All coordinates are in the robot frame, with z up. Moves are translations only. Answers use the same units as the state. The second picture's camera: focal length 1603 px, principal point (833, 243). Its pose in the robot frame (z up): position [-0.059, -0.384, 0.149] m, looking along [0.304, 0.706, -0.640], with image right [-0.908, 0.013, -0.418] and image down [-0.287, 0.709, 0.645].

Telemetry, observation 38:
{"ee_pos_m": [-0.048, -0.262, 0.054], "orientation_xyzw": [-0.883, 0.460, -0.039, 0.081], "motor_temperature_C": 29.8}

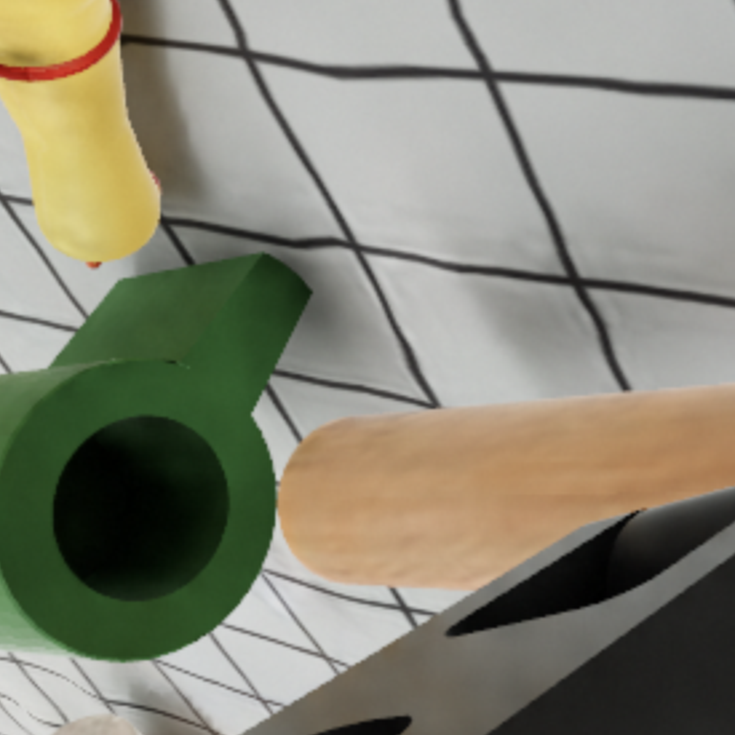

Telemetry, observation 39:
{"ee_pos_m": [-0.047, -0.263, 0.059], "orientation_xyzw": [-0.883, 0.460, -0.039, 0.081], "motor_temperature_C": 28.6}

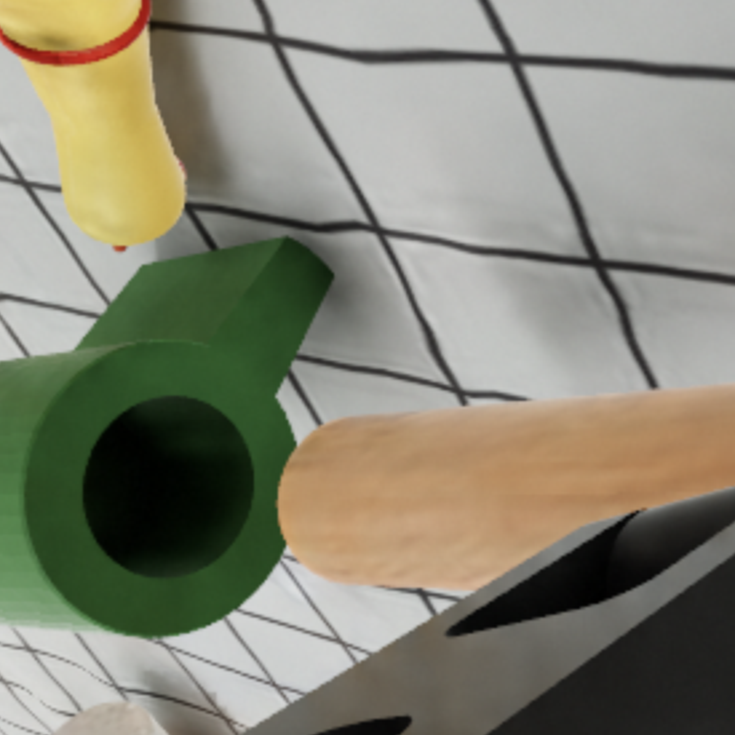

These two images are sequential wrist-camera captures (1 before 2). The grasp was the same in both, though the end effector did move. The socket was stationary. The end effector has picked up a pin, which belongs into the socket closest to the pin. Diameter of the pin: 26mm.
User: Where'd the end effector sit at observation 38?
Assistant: [-0.048, -0.262, 0.054]
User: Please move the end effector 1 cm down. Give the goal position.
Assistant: [-0.047, -0.263, 0.049]
